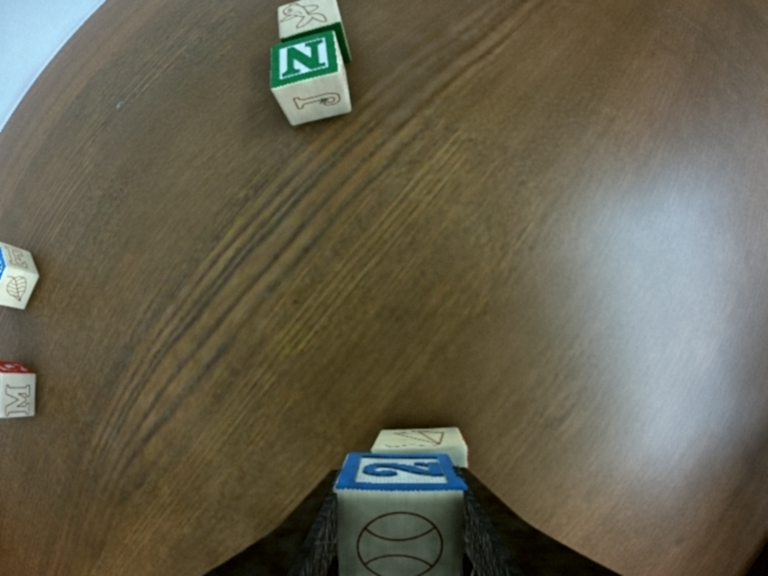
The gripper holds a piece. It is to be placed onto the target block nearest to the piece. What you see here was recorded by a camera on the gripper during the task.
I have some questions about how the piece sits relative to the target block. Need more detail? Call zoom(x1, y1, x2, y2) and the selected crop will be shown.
zoom(300, 336, 540, 576)
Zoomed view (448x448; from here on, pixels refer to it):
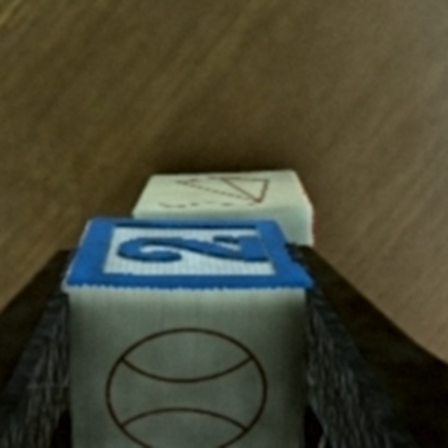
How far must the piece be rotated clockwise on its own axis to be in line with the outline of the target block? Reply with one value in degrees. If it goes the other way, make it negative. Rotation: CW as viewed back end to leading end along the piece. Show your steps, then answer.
Across its leading end, its midline runs from (87,300) to (275,302)
Matched to the target block, that would run from (88,304) to (275,297)
So it's rolled about 3° clockwise
Answer: -3
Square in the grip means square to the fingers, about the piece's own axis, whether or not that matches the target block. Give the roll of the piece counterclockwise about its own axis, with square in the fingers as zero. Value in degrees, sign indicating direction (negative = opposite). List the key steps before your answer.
Across its leading end, its midline runs from (87,300) to (275,302)
Square in the fingers, that would run from (87,302) to (275,299)
So it's rolled about 2° clockwise
Answer: -2
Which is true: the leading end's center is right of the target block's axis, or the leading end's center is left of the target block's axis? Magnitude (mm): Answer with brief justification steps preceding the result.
Leading end at (181,303), target block at (223,295)
Gap along the axis ≈ 2.8 mm
Pushed straight on, it lands at (182,297)
Its miss has a component of 40.4 px left
Scale that way ≈ 6.1 px/mm
Offset = 40.4 / 6.1 = 6.6 mm
Answer: left, 6.6 mm
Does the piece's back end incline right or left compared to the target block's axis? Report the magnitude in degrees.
right, 5°
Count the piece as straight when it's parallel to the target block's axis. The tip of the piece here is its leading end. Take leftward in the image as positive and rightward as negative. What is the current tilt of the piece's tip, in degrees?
5°
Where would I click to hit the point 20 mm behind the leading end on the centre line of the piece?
(184,358)
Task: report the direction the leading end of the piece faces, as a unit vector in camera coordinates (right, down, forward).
[0.02, 0.17, 0.99]
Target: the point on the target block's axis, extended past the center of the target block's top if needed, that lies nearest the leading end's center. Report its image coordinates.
(223,301)
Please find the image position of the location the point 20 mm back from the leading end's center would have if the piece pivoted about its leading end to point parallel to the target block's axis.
(172,358)
